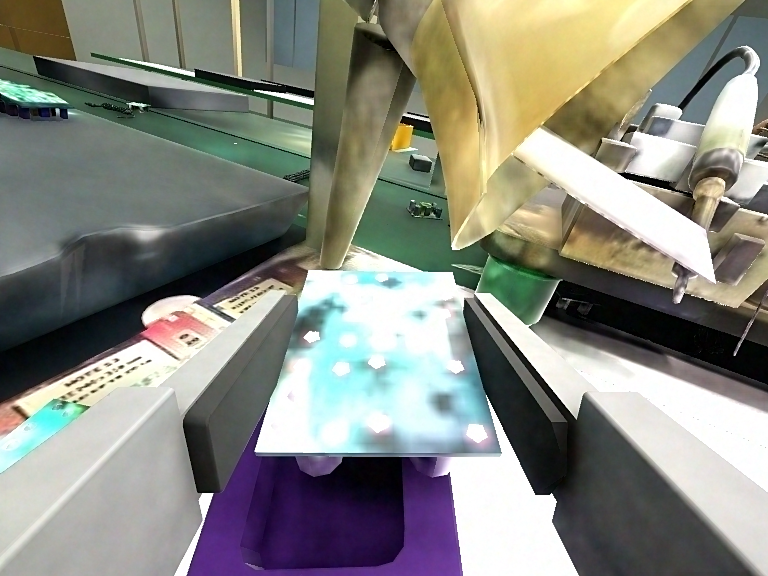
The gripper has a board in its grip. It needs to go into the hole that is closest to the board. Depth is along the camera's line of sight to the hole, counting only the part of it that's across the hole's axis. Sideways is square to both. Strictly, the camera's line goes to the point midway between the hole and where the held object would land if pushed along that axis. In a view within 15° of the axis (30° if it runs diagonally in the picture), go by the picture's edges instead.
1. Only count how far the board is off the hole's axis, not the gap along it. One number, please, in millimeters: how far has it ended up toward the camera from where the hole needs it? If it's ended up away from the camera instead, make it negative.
-5 mm

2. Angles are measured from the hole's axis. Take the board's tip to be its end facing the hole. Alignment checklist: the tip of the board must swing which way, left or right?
right

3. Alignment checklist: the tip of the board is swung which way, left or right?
left

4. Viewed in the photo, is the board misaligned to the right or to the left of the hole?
Right

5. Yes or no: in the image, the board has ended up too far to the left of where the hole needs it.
No

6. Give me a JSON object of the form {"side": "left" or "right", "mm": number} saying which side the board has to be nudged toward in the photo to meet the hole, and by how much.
{"side": "left", "mm": 17}
